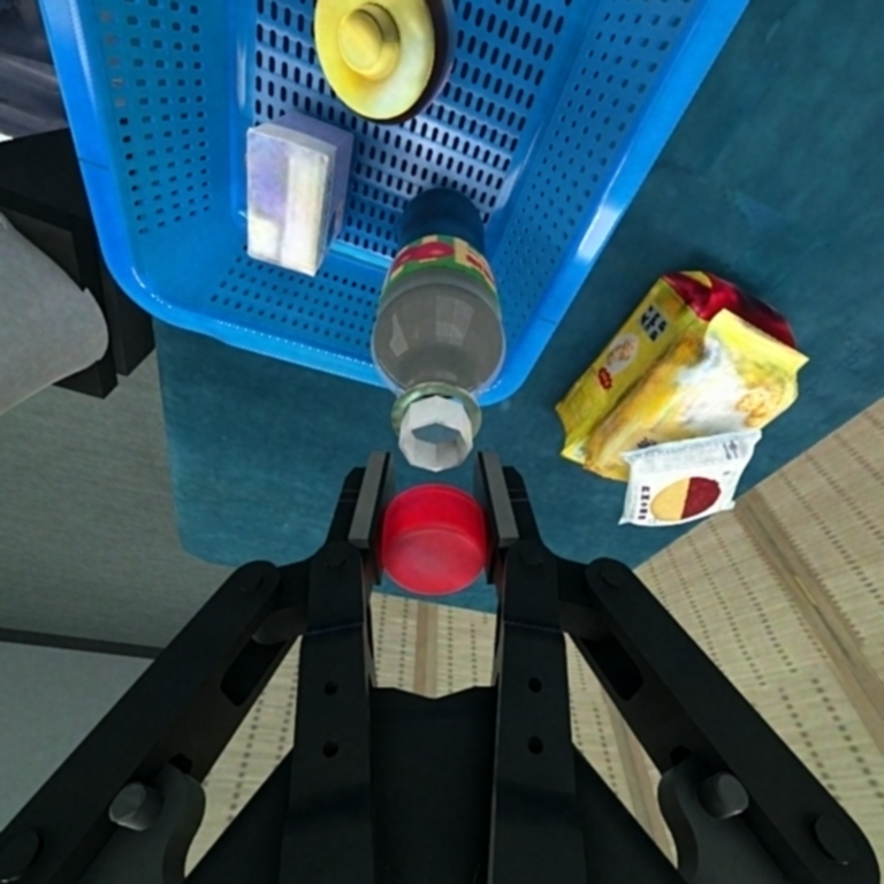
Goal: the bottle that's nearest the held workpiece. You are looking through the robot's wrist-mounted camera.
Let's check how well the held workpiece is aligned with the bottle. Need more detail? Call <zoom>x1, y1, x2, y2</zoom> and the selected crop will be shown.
<zoom>290, 410, 530, 650</zoom>
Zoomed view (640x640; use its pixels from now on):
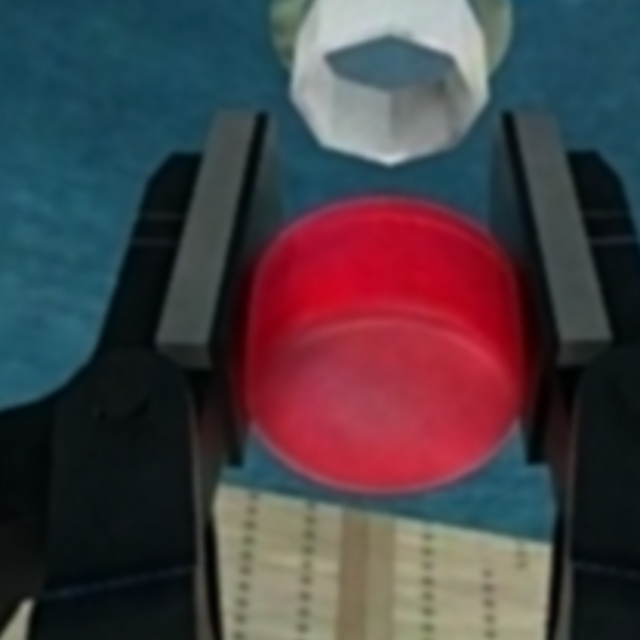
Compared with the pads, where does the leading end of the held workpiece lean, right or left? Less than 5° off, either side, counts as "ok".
ok
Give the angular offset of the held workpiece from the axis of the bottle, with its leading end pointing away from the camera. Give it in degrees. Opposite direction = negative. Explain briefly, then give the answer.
If it were straight, the held workpiece would be seen about 55° from end-on
It's seen about 43° from end-on
Its back end leans 55 - 43 = 12° towards the camera, so its leading end points away from the camera
Final answer: 12
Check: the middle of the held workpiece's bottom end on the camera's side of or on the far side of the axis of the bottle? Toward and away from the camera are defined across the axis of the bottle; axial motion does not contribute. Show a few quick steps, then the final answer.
Leading end at (385,302), bottle at (389,98)
Gap along the axis ≈ 26.6 mm
Pushed straight on, it lands at (389,136)
Its miss has a component of 37.6 px away from the camera
Scale that way ≈ 5.29 px/mm
Offset = 37.6 / 5.29 = 7.1 mm
Final answer: Far side
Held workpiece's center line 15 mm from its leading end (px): (384,402)
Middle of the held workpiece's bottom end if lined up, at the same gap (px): (385,266)
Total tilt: 13°
